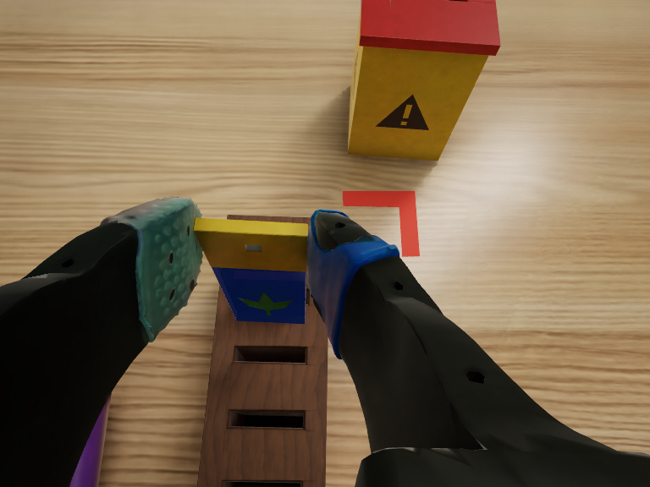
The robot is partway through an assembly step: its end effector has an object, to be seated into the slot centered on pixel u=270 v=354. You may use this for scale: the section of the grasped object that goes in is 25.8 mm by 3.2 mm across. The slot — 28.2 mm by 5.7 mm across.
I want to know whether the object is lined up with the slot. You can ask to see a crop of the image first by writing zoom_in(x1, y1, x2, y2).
zoom_in(180, 190, 380, 390)
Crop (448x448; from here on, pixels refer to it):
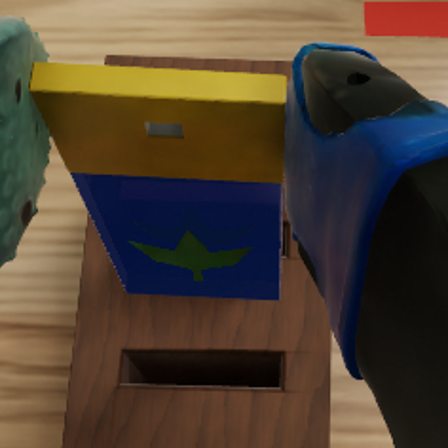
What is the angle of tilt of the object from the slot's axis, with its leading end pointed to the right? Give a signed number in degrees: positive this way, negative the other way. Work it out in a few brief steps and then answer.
Leading end at (204,288)
50 mm back along its center line: (179,177)
If it were straight, that would be at (174,196)
The difference has a component of 3.8 px to the right
At about 8.12 px/mm, that's 3.8 / 8.12 = 0.5 mm
Its upper end leans asin(0.5 / 50) = 1° that way, so its leading end points to the left
Answer: -1
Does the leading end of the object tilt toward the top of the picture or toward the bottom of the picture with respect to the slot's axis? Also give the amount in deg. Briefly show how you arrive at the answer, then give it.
Leading end at (204,288)
50 mm back along its center line: (179,177)
If it were straight, that would be at (174,196)
The difference has a component of 19.8 px toward the top of the picture
At about 7.7 px/mm, that's 19.8 / 7.7 = 2.6 mm
Its upper end leans asin(2.6 / 50) = 3° that way, so its leading end points toward the bottom of the picture
Answer: 3 deg down
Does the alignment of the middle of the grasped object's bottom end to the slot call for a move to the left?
yes
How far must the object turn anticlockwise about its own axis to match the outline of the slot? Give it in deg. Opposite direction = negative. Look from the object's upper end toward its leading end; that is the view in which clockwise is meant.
1
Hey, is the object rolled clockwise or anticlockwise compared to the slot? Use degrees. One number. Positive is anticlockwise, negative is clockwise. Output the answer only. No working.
-1
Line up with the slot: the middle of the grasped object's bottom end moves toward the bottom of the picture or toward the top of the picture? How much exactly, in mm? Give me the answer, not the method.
11.2 mm down
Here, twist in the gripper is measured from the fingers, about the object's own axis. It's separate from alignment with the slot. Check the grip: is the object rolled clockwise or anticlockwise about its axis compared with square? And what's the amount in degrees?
1 deg clockwise
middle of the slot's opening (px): (201,369)
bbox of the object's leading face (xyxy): [125, 275, 281, 301]
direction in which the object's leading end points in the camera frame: [-0.04, 0.42, 0.90]
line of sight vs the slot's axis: 10 deg
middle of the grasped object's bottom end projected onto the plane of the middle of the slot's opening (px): (209,306)
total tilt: 3 deg
